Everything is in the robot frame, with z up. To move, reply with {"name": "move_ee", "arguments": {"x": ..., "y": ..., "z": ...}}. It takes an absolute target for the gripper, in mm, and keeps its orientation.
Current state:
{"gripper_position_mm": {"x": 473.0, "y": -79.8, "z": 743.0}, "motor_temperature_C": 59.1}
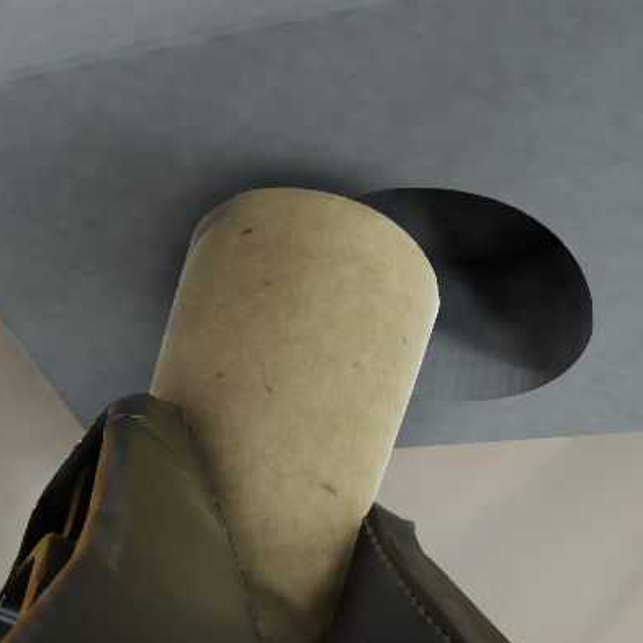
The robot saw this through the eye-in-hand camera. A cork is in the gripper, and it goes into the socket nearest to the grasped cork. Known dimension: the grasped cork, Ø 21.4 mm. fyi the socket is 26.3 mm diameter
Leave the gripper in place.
{"name": "move_ee", "arguments": {"x": 473.0, "y": -79.8, "z": 743.0}}
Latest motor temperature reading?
59.1 C
